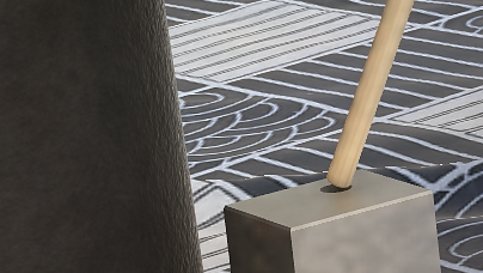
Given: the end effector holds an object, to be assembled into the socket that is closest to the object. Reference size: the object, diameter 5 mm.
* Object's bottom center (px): [337, 183]
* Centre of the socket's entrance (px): [336, 188]
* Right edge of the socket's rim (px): [352, 186]
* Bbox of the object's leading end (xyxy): [325, 177, 349, 189]
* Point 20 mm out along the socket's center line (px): [325, 87]
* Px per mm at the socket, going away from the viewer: 1.4
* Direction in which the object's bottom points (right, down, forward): [-0.28, 0.88, 0.39]
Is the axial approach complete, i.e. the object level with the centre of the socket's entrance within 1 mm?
Yes
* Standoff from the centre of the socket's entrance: 1.0 mm
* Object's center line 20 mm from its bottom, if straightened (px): [326, 82]
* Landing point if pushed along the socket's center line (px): [338, 187]
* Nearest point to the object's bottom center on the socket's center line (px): [335, 183]
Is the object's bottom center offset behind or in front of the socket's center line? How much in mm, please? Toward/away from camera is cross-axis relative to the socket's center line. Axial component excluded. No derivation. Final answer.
0.2 mm behind
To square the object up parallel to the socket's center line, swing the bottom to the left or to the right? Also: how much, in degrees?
23° right
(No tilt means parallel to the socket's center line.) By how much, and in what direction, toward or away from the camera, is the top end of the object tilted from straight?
8° toward the camera
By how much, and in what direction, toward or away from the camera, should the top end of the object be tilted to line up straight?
8° away from the camera
